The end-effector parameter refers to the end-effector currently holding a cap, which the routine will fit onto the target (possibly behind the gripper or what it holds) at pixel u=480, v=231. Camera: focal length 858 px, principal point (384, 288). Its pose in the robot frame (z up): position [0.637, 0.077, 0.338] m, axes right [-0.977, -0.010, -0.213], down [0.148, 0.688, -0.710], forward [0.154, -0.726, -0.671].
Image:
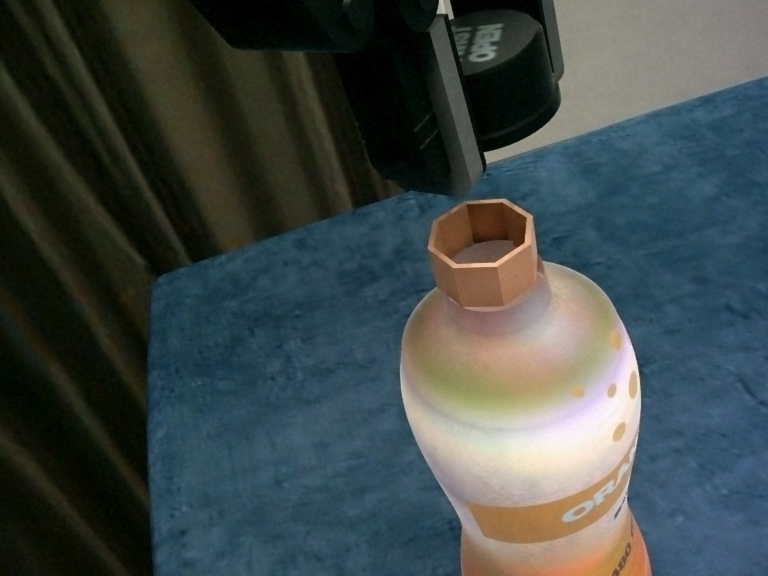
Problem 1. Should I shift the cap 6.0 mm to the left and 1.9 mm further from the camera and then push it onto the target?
No. Swing the cap's top 5 deg to the right and 4 deg nearer to the camera, pivoting on its leading end. Then make that move, and guide it straight on.
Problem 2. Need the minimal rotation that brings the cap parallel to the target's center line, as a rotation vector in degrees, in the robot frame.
[-4, -5, 0]
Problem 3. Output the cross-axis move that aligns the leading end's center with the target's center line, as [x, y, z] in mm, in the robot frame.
[6.1, -1.7, 0.0]
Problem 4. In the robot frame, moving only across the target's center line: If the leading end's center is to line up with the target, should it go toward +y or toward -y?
-y
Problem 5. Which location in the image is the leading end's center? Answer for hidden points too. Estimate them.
(486, 112)
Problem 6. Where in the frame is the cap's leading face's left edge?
(414, 131)
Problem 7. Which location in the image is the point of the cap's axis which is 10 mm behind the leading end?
(475, 71)
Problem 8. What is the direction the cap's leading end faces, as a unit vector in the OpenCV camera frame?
[0.29, 0.74, 0.61]
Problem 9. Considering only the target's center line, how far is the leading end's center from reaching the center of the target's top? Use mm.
35.1 mm
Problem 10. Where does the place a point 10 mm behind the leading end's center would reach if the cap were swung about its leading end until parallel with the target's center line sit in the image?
(479, 72)
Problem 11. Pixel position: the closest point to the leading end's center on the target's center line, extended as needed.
(458, 113)
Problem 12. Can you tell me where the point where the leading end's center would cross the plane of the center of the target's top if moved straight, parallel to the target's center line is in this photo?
(505, 232)
